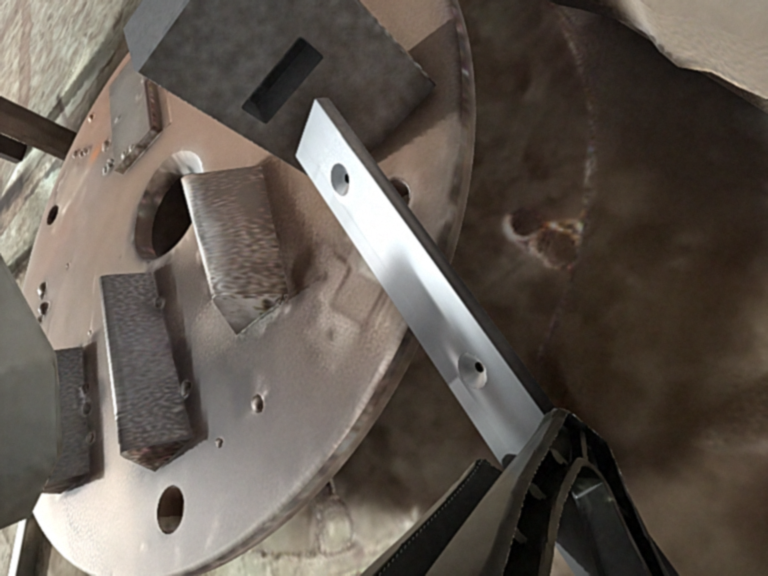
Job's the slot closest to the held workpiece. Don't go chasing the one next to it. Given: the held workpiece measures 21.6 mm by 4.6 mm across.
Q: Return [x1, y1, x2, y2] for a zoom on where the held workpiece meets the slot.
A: [100, 0, 510, 410]
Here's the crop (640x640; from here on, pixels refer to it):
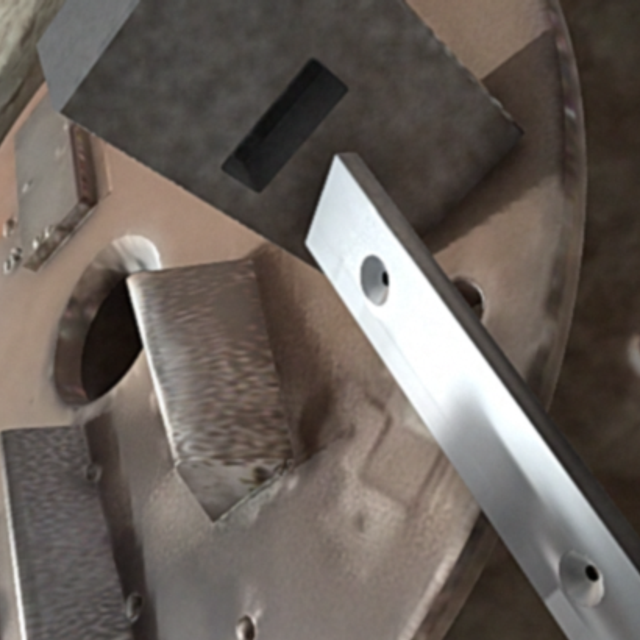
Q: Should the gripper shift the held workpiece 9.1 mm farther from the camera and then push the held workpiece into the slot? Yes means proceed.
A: No. That move goes the wrong way. Tilt the held workpiece's back end 4° left and 14° closer to the camera, pivoting on its leading end. Twist it 30° clockwise, as seen from its back end. Move the held workpiece 9.1 mm closer to the camera. Then push it straight in.
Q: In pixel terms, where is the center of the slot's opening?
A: [284, 128]
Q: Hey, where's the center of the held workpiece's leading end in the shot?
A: [329, 199]
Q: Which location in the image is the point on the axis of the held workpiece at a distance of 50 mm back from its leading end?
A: [471, 402]
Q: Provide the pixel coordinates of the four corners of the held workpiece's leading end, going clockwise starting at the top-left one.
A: [335, 151], [356, 150], [323, 240], [303, 243]
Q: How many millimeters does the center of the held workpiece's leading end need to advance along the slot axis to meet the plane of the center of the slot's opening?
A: 12.4 mm
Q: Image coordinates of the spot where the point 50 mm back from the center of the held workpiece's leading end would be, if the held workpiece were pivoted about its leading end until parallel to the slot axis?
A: [432, 380]
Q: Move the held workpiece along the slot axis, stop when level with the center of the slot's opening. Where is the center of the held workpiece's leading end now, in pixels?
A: [308, 163]
